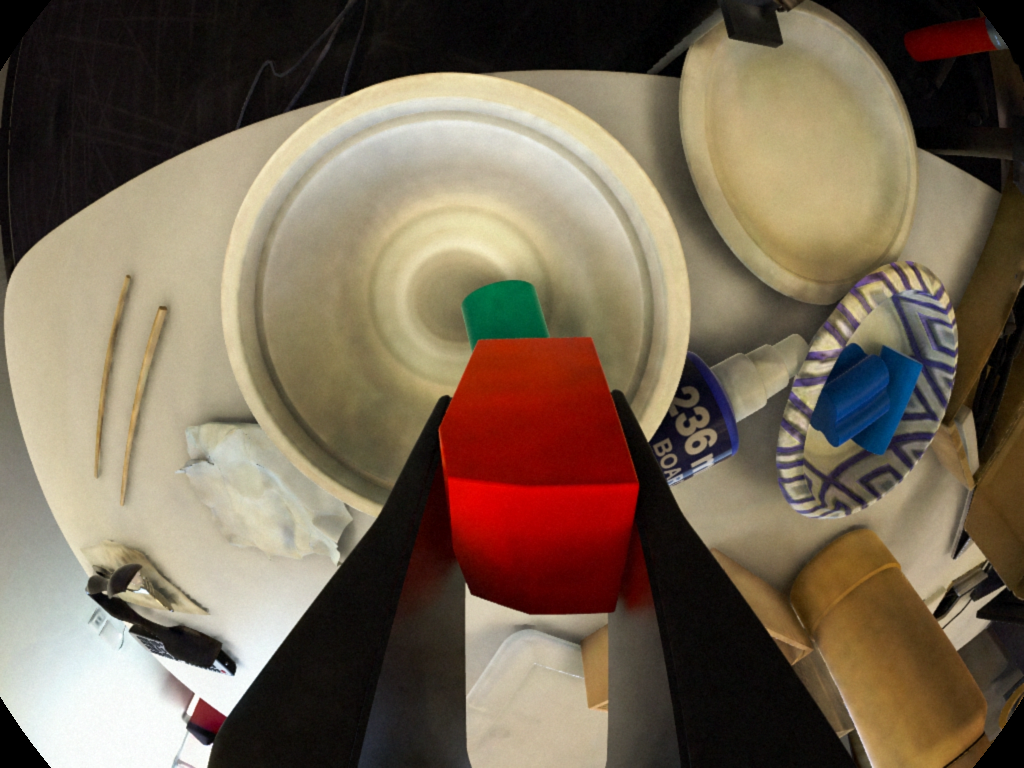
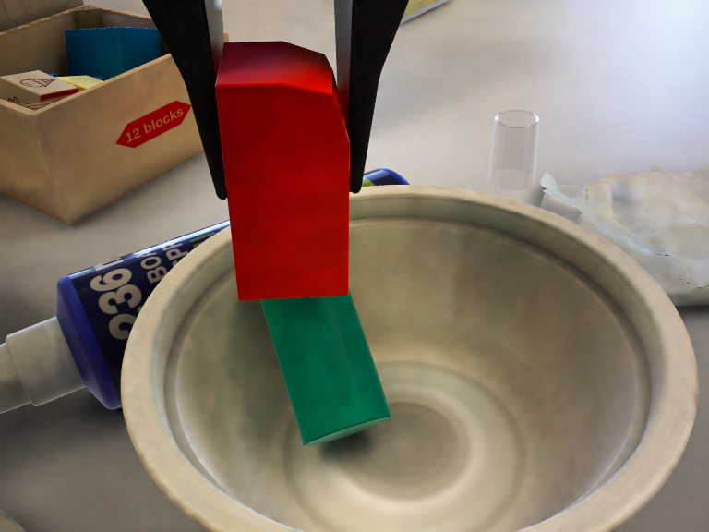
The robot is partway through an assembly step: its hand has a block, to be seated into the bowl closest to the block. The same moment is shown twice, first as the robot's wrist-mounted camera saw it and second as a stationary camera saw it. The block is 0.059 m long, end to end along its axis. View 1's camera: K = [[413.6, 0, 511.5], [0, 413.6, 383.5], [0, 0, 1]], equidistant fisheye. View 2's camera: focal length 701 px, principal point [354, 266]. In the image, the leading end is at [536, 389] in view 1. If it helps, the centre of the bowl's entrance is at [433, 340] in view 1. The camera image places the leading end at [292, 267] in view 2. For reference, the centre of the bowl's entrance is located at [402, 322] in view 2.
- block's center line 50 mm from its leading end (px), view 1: [531, 522]
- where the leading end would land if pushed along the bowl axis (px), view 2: [298, 309]

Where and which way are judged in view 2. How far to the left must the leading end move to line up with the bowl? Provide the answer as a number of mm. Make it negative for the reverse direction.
-29.5

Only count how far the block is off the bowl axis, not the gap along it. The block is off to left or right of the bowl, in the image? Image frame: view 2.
Left
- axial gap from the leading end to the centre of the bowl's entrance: 15.4 mm
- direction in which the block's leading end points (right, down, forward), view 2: [-0.01, 0.81, 0.58]
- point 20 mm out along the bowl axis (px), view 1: [419, 364]
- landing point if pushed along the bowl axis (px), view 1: [533, 368]

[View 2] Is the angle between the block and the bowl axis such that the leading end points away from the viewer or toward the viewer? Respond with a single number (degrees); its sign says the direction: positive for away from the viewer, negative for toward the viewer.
-1

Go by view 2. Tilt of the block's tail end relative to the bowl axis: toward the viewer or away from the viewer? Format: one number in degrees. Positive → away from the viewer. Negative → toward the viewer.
1
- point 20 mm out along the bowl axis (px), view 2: [401, 265]

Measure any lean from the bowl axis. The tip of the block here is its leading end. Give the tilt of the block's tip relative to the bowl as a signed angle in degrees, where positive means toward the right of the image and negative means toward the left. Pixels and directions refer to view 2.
-3°

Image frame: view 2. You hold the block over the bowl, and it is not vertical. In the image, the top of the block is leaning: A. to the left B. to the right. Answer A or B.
B

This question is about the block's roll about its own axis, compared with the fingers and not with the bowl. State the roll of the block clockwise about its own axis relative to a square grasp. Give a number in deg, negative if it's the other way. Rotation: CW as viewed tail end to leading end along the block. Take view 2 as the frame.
1

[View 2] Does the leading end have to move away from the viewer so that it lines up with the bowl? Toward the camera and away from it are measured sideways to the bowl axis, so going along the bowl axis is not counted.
no
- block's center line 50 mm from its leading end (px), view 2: [284, 96]
